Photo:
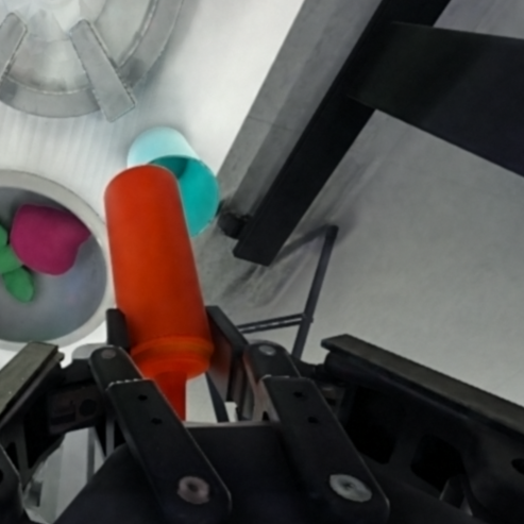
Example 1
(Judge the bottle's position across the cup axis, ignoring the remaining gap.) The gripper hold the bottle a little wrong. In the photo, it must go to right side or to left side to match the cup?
Right side
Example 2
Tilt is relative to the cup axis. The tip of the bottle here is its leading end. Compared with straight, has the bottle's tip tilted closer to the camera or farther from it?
Closer to the camera.
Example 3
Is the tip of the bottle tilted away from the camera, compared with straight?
No
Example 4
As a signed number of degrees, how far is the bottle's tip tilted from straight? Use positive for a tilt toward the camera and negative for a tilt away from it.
+22°
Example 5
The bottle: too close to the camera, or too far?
Too close
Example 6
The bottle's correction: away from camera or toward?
Away from the camera.
